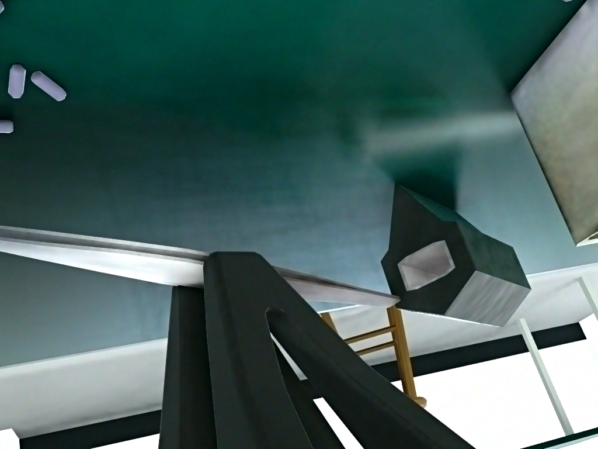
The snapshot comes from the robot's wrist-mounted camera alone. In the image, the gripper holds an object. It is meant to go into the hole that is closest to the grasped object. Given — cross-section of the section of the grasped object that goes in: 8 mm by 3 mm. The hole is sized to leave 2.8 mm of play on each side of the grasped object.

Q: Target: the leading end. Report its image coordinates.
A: (392, 302)

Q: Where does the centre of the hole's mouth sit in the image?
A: (425, 265)

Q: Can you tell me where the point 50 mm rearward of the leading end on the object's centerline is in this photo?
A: (262, 280)

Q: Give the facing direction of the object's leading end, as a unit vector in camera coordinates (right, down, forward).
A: [0.69, 0.18, 0.70]

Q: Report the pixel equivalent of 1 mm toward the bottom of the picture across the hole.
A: 3.7

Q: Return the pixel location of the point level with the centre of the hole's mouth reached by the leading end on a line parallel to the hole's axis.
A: (393, 302)

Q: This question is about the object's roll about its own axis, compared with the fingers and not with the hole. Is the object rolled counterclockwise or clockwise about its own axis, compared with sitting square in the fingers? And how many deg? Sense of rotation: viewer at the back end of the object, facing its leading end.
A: Clockwise, 3°

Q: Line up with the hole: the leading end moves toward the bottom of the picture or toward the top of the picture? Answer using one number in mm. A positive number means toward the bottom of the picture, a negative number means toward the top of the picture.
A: -11.9

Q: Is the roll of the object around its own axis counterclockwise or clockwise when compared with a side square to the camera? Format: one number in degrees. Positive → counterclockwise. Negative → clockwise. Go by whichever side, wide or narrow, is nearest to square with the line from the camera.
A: 33

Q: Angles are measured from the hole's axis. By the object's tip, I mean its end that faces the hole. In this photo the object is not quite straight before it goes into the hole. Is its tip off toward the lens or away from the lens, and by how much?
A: Toward the lens, 5°

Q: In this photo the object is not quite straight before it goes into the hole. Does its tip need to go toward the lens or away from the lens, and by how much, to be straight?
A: Away from the lens, 5°

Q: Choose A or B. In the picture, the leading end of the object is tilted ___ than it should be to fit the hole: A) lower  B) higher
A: B

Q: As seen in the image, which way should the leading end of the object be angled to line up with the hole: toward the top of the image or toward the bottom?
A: bottom

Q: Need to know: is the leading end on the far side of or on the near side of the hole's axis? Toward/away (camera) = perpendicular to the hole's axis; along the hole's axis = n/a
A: Far side

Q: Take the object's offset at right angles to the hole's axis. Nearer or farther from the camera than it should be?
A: farther

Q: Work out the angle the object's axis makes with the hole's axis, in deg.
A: 5°
